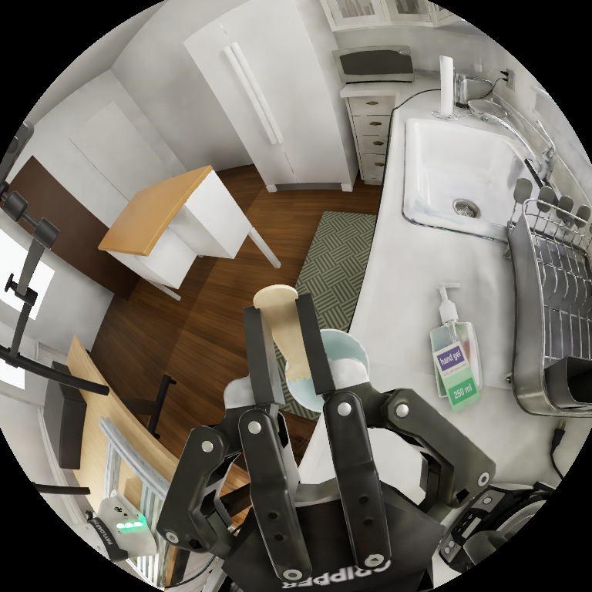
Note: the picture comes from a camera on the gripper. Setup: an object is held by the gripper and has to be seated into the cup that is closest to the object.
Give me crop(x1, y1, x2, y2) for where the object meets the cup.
crop(230, 320, 410, 500)
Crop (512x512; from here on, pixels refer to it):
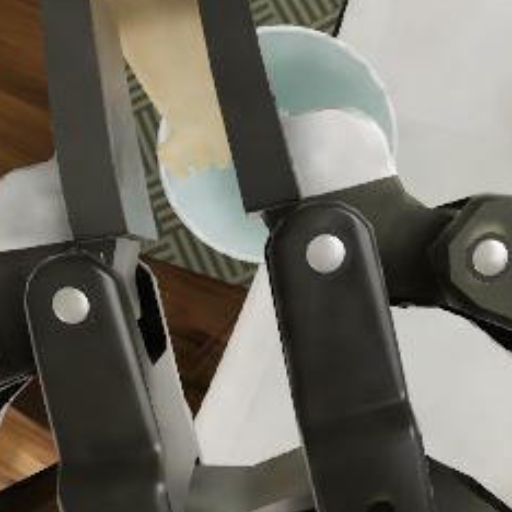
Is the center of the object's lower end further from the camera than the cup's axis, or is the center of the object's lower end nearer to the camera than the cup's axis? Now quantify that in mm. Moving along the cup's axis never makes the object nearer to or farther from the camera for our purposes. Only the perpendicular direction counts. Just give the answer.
13.3 mm further
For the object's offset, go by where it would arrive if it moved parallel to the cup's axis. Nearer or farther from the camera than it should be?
farther
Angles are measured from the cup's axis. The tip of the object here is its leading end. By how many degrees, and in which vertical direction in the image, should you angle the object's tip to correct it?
10° up
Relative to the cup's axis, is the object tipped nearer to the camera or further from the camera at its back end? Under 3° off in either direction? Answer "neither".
Nearer
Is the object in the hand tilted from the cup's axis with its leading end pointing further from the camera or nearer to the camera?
Further
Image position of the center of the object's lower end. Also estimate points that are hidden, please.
(213, 170)
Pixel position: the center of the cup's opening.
(272, 141)
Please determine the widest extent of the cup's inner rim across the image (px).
233
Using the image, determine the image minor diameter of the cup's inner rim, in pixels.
222
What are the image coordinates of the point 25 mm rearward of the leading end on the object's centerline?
(208, 155)
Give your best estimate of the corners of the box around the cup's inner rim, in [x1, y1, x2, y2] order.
[162, 30, 390, 257]
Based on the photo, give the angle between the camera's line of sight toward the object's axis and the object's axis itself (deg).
12
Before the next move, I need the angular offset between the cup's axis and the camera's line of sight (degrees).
14
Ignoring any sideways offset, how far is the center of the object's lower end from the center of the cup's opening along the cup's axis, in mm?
Unclear when looking along the axis: about 0 to 16 mm. A side view would settle it.
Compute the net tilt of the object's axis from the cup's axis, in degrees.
13
